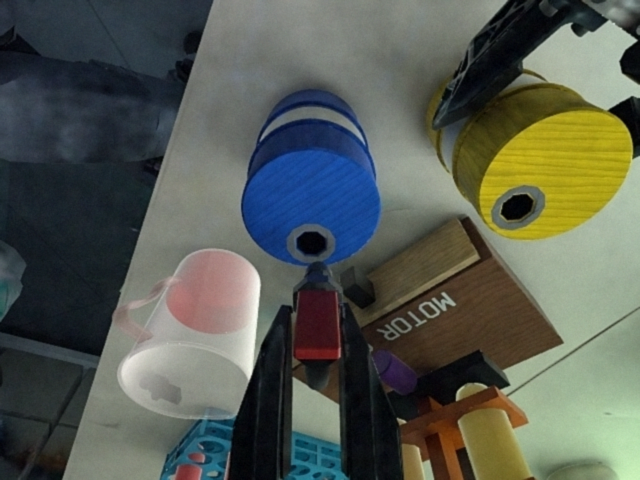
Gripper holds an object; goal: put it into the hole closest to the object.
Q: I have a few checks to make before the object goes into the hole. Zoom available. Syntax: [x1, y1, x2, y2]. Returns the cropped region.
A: [210, 220, 380, 390]
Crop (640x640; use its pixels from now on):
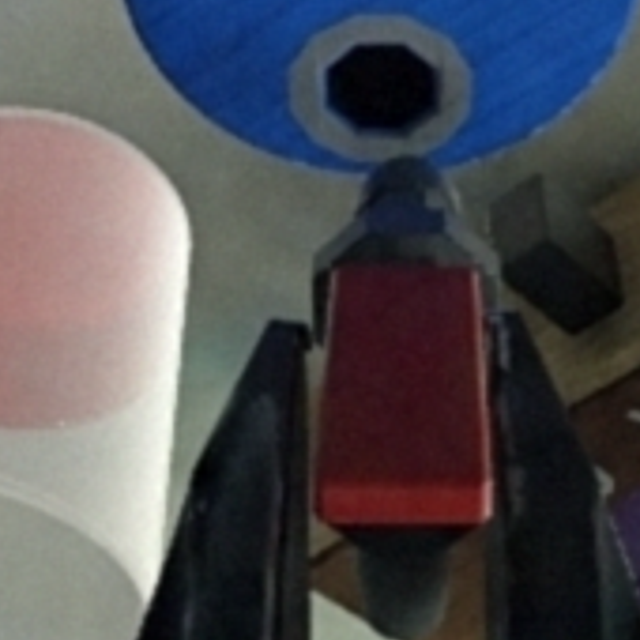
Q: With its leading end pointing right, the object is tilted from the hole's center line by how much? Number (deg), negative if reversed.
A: +1
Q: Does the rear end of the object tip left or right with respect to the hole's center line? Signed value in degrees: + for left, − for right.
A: +1
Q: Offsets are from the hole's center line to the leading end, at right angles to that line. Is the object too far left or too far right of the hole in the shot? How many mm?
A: Right, 3.3 mm
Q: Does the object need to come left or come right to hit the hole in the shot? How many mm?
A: Left, 3.3 mm
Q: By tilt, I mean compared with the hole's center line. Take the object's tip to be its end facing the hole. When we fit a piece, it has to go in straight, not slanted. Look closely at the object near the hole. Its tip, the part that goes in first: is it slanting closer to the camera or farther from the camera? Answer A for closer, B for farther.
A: B
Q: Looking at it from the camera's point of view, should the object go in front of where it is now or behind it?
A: front
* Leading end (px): [407, 189]
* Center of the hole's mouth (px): [380, 92]
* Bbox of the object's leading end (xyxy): [363, 150, 452, 226]
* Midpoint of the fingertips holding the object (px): [404, 309]
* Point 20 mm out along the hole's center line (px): [378, 201]
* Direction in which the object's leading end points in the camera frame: [0.00, -0.45, 0.89]
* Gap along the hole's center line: 11.5 mm
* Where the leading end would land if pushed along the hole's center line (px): [407, 128]
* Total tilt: 10°
